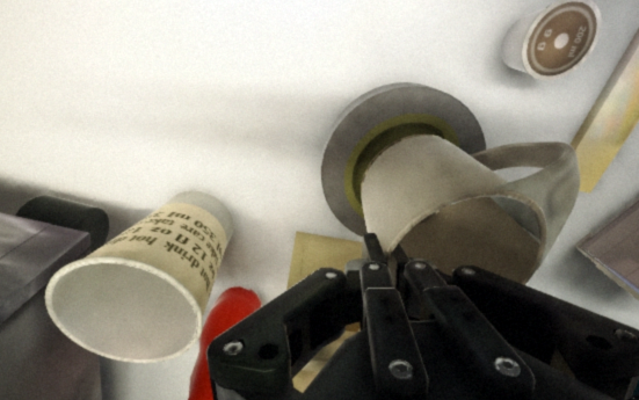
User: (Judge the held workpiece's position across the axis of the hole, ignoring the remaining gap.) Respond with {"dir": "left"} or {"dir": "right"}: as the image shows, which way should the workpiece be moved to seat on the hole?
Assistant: {"dir": "left"}
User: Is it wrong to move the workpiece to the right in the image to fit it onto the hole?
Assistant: Yes
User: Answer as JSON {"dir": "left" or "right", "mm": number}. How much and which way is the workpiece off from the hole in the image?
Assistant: {"dir": "right", "mm": 4.3}
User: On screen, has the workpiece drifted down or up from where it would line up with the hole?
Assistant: Down
